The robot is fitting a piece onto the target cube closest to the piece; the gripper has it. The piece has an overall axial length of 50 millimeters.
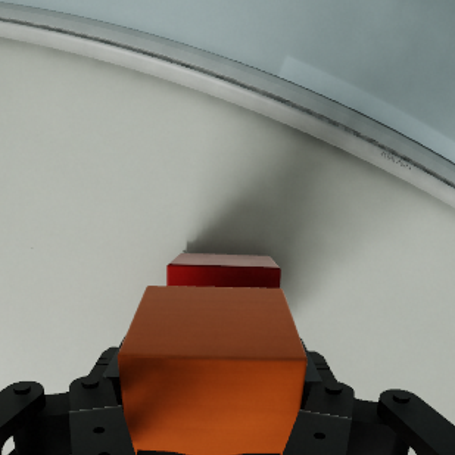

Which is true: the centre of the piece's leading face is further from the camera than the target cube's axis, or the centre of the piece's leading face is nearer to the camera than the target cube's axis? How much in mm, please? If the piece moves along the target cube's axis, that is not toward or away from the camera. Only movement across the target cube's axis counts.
further, 3.1 mm
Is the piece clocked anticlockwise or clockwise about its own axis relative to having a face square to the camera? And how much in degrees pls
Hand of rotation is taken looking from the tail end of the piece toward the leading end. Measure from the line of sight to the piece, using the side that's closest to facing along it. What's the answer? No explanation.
anticlockwise, 1°
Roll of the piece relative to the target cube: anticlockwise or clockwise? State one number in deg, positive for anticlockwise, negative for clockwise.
0
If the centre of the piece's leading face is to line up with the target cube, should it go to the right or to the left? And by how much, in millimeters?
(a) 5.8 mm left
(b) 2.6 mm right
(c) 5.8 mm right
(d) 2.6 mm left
b
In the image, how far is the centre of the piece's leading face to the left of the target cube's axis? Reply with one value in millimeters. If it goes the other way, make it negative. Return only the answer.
+2.6
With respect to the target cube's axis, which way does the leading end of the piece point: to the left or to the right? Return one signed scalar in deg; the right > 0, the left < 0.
-2
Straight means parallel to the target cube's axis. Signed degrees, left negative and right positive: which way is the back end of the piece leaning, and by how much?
+2°
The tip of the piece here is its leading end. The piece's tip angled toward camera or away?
toward
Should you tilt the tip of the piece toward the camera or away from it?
away
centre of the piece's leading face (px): (213, 345)
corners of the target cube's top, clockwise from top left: (166, 264), (281, 268), (274, 375), (166, 371)
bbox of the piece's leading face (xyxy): [146, 284, 283, 398]
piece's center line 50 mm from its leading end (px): (211, 431)
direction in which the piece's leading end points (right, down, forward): [0.01, -0.39, 0.92]
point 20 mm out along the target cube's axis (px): (221, 334)
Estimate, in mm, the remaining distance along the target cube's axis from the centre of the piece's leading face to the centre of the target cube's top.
Can't tell exactly from nearly end-on: about 18 to 37 mm. A side view would settle it.
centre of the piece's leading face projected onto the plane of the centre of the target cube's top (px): (215, 327)
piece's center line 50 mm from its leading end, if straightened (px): (207, 402)
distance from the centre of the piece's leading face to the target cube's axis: 4.0 mm
